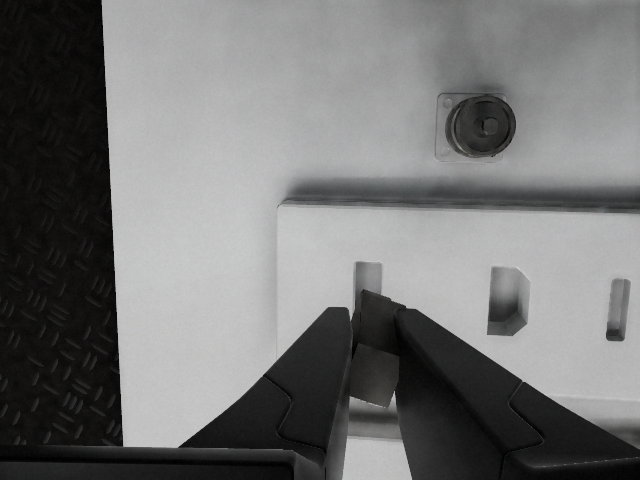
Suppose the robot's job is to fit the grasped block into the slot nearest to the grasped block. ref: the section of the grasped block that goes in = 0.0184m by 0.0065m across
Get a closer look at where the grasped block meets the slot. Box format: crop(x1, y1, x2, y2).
crop(290, 250, 470, 430)
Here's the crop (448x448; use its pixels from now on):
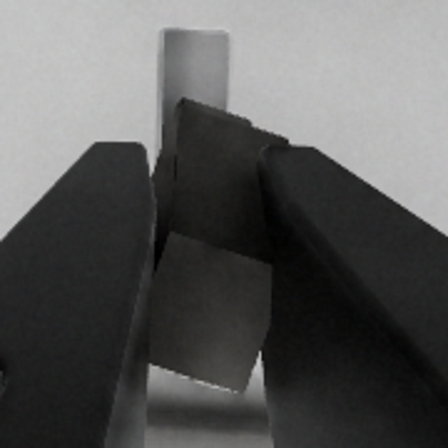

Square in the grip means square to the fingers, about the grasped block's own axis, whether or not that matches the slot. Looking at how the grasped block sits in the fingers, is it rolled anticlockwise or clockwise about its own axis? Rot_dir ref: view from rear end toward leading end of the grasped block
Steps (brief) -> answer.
Across its leading end, its midline runs from (146, 193) to (216, 216)
Square in the fingers, that would run from (144, 204) to (218, 205)
So it's rolled about 17° clockwise
Answer: Clockwise

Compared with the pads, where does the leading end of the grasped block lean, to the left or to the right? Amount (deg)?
0 deg

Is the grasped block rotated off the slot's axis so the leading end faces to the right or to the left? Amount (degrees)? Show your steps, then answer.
Leading end at (181, 204)
20 mm back along its center line: (200, 284)
If it were straight, that would be at (170, 292)
The difference has a component of 28.7 px to the right
At about 13.46 px/mm, that's 28.7 / 13.46 = 2.1 mm
Its rear end leans asin(2.1 / 20) = 6° that way, so its leading end points to the left
Answer: 6 deg left

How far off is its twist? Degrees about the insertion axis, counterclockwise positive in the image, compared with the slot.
-18

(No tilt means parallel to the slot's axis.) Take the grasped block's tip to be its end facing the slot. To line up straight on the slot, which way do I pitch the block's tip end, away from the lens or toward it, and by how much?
Toward the lens, 2°

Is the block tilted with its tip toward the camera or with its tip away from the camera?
It's tilted 2° with its tip away from the camera.
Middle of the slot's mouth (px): (191, 117)
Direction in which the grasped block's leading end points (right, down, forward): [0.00, -0.14, 0.99]
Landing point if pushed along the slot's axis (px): (192, 118)
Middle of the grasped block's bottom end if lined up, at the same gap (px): (180, 203)
